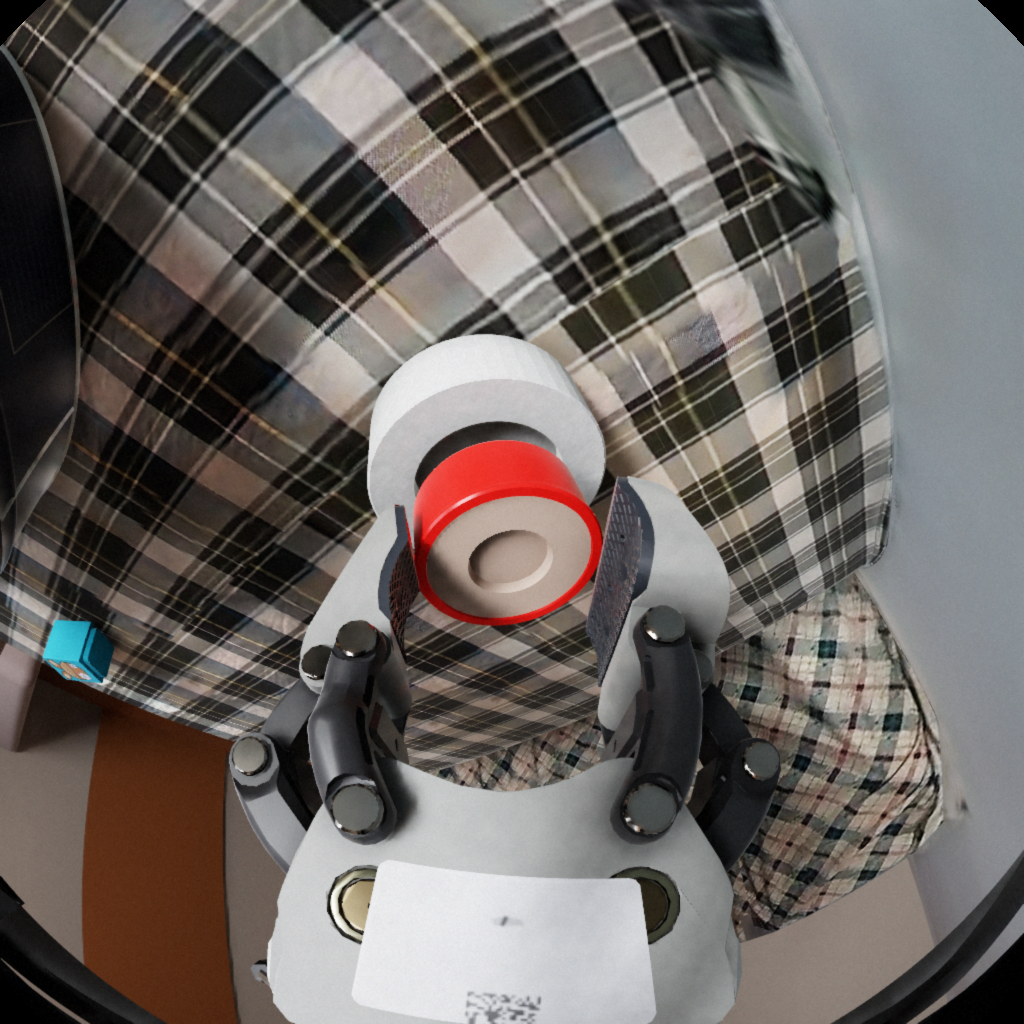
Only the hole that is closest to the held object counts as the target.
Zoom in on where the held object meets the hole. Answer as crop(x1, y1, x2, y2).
crop(310, 320, 630, 640)
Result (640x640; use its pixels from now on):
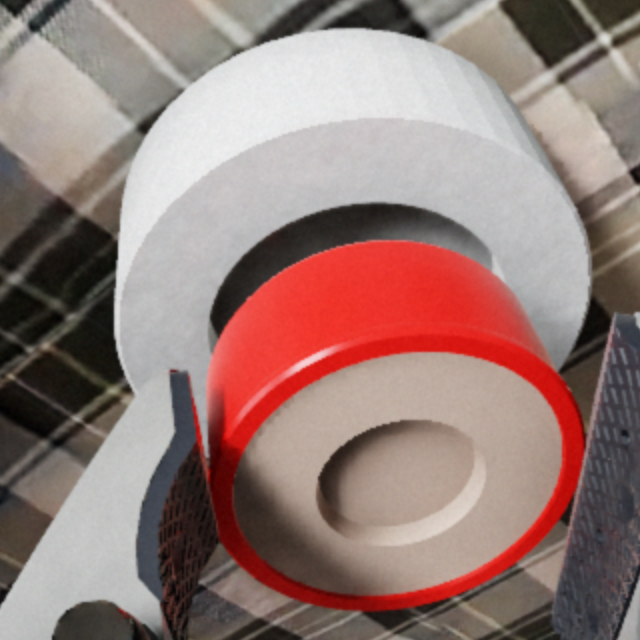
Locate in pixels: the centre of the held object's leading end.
(373, 381)
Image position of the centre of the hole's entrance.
(360, 328)
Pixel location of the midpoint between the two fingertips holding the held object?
(394, 380)
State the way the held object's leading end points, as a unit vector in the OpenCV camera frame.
[-0.19, -0.61, 0.77]
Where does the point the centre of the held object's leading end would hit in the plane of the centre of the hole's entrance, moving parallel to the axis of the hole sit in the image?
(355, 303)
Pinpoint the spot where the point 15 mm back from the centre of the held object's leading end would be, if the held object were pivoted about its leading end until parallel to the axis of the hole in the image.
(390, 454)
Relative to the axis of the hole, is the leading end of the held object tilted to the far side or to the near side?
far side
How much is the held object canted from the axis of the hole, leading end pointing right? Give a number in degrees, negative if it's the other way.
-1.3
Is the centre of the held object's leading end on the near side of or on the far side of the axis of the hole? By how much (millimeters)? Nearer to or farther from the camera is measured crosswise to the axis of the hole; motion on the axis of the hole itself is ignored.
5.9 mm to the near side
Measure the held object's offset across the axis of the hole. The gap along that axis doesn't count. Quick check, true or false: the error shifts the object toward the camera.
True
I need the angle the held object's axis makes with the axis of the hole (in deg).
7.3
